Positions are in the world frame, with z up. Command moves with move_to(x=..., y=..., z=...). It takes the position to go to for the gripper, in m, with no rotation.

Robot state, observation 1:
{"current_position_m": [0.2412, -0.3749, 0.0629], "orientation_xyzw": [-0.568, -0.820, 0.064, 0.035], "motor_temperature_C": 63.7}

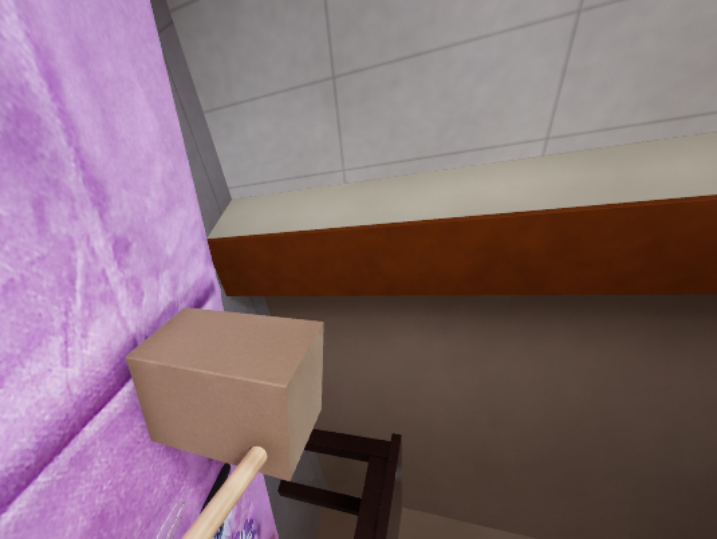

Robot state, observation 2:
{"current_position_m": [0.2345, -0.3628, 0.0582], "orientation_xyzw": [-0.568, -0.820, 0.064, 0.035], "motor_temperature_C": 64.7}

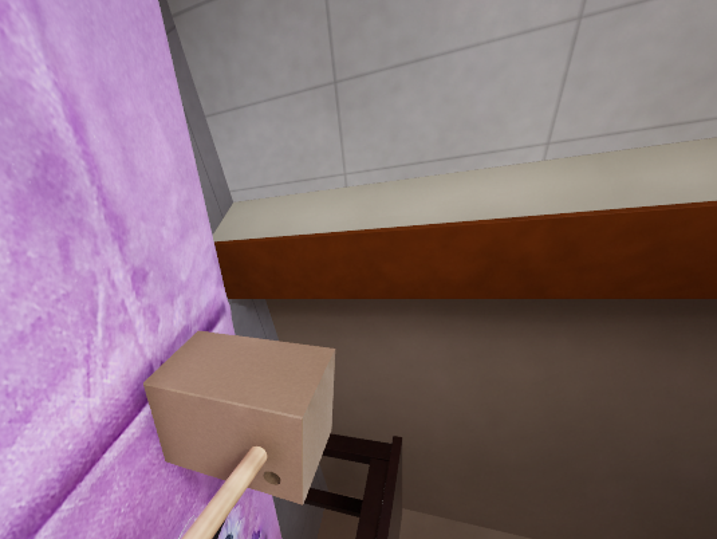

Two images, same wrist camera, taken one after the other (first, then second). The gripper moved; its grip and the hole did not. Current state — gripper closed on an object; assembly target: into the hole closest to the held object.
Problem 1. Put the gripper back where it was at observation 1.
move_to(x=0.2412, y=-0.3749, z=0.0629)
